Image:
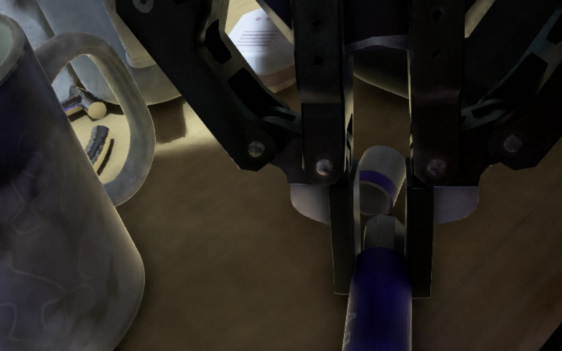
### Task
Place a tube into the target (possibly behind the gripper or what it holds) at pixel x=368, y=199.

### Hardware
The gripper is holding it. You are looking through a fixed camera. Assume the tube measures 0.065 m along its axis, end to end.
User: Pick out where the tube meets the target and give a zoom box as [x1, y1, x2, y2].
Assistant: [290, 130, 480, 320]
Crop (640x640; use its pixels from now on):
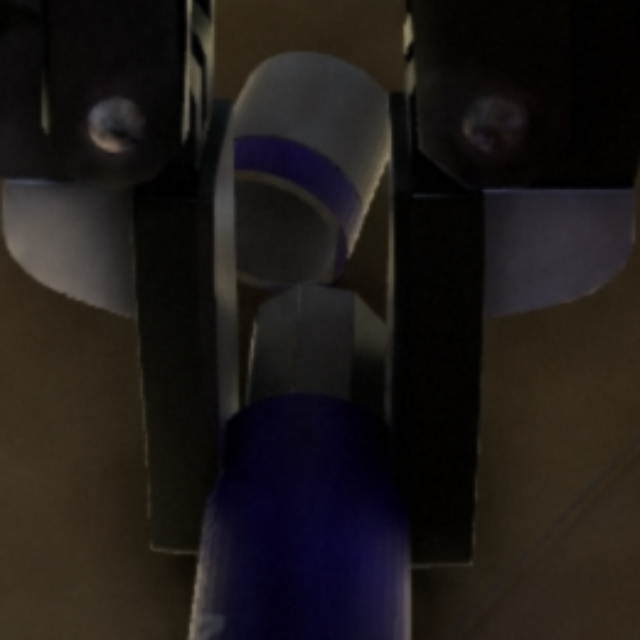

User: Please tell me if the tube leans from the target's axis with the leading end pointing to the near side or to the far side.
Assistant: far side

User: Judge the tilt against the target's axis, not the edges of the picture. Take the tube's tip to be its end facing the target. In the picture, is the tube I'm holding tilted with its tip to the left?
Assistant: Yes

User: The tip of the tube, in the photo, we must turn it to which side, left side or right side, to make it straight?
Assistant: right

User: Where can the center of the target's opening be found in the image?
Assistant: (265, 233)

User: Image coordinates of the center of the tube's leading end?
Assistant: (317, 334)

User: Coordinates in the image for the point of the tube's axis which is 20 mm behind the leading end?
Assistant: (308, 479)

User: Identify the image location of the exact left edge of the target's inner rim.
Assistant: (198, 204)

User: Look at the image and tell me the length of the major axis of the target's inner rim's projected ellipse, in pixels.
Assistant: 145

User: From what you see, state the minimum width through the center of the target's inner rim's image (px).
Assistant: 93

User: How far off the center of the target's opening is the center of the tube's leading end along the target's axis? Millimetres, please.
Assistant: 10 mm

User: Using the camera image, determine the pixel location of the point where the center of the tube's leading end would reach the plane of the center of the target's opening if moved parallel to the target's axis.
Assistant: (346, 264)
